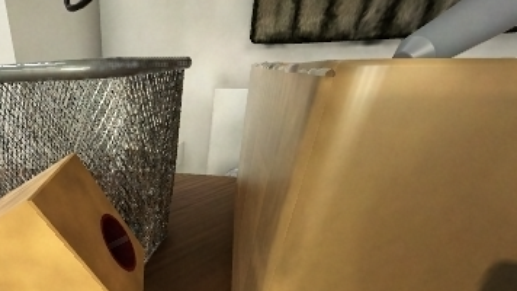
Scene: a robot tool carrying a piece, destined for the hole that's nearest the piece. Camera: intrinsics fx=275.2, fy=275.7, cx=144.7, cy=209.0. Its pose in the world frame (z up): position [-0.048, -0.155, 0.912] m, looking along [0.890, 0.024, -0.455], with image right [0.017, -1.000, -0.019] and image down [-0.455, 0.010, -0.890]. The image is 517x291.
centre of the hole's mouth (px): (119, 241)
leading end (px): (401, 62)
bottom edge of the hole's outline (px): (132, 266)
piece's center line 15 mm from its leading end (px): (465, 25)
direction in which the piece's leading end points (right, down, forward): [-0.86, 0.50, 0.08]
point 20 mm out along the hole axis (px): (179, 211)
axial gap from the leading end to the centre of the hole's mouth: 79.9 mm
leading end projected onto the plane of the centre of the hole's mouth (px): (109, 219)
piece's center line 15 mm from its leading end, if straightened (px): (478, 21)
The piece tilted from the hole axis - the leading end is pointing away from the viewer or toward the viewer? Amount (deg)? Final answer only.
10° toward
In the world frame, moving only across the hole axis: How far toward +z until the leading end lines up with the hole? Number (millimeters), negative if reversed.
-5.4
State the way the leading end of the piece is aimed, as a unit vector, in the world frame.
[-0.17, 0.87, -0.47]
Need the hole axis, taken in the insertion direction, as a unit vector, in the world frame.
[0.00, 0.87, -0.50]
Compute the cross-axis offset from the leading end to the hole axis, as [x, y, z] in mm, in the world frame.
[-3.8, -3.1, -5.4]
